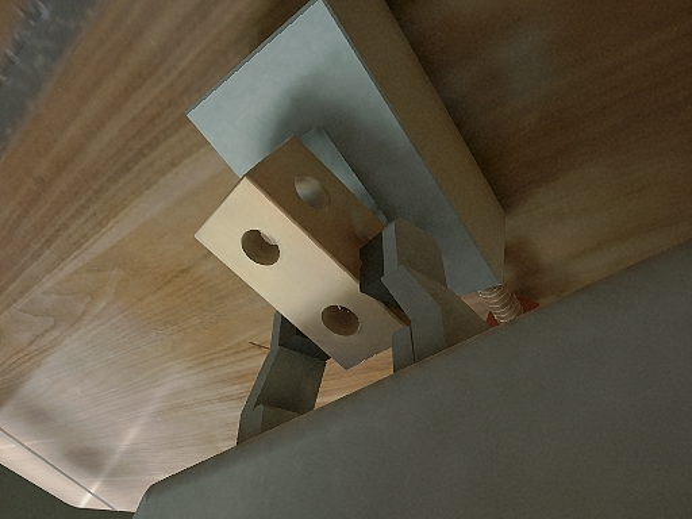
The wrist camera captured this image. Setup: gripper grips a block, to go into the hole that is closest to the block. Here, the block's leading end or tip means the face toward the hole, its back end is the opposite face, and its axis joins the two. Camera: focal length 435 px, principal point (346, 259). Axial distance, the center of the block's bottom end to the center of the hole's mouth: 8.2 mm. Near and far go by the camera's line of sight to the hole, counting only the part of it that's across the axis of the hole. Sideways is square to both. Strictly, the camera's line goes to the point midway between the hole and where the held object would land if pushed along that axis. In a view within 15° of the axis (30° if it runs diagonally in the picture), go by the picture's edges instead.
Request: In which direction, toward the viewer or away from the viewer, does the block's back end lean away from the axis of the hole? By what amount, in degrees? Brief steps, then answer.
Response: If it were straight, the block would be seen about 41° from end-on
It's seen about 37° from end-on
Its back end leans 41 - 37 = 4° toward the viewer, so its leading end points away from the viewer
=> Toward, 4°
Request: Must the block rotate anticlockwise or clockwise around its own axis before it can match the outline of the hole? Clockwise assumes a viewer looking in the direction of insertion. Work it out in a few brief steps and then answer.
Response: Across its leading end, its midline runs from (267, 163) to (400, 291)
Matched to the hole, that would run from (281, 151) to (384, 298)
So it's rolled about 13° anticlockwise
=> Clockwise
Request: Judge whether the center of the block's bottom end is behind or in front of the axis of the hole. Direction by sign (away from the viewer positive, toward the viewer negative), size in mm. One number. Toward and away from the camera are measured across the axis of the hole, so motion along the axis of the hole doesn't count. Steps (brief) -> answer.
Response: Leading end at (336, 230), hole at (341, 220)
Gap along the axis ≈ 8.2 mm
Pushed straight in, it lands at (344, 216)
Its miss has a component of 5.0 px toward the viewer
Scale that way ≈ 2.25 px/mm
Offset = 5.0 / 2.25 = 2.2 mm
=> -2.2
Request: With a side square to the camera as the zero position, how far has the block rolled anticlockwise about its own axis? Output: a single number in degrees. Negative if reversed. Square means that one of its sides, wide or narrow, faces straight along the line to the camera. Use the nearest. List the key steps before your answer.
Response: Across its leading end, its midline runs from (267, 163) to (400, 291)
Square to the camera, that would run from (257, 179) to (413, 280)
So it's rolled about 14° clockwise
=> -14
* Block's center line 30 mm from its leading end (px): (301, 285)
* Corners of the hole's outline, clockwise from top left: (254, 167), (319, 124), (423, 271), (357, 292)
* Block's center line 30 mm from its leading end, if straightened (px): (303, 293)
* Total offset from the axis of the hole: 2.2 mm
